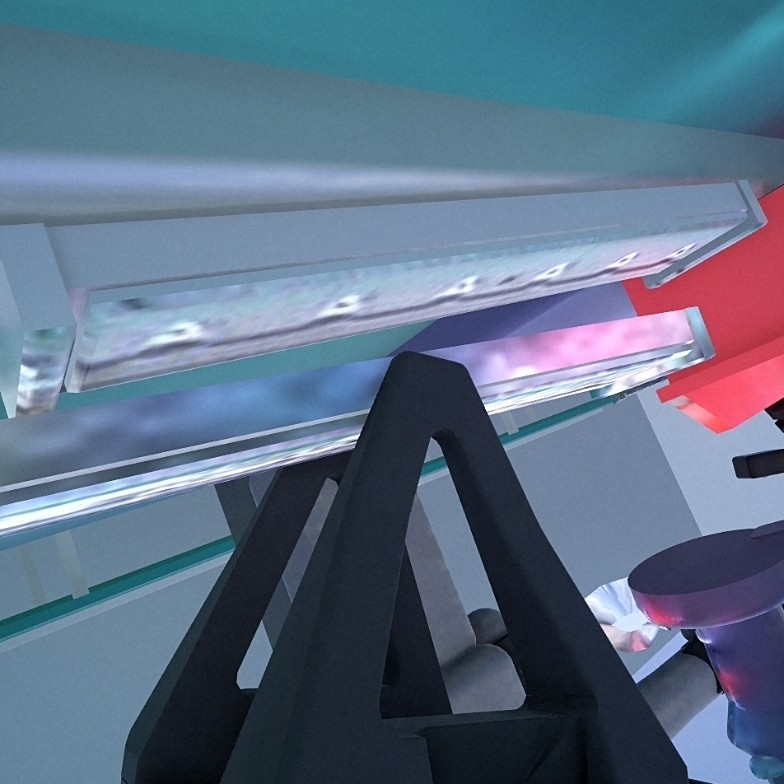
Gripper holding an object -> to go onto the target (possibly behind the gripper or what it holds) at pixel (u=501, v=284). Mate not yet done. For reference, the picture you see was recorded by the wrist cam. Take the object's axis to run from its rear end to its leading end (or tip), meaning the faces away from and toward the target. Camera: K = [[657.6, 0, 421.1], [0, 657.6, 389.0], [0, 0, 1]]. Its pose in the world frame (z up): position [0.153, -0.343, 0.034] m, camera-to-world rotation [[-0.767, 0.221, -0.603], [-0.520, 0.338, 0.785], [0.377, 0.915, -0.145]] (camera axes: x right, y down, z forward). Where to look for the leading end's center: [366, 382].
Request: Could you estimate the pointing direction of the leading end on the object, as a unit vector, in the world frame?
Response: [-0.07, -0.06, -1.00]
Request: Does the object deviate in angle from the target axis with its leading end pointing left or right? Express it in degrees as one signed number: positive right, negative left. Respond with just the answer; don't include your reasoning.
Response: 5.1
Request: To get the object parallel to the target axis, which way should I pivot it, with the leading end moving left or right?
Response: Left
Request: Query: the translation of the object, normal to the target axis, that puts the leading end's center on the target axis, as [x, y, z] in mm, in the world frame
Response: [-30.5, -17.2, 0.0]
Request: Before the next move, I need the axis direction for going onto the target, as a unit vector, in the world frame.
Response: [0.00, 0.00, -1.00]
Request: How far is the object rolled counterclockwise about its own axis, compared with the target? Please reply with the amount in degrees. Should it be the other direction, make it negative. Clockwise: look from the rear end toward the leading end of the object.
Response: 1.1
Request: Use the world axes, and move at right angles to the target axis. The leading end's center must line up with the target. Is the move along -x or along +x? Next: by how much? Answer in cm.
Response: -x, 3.05 cm
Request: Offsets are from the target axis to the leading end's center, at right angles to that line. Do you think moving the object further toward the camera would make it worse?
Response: Yes
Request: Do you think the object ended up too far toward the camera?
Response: Yes
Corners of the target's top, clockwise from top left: [92, 309], [751, 218], [656, 274], [66, 398]
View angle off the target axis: 76.1 degrees
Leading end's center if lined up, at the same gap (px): [519, 324]
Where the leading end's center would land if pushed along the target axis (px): [349, 340]
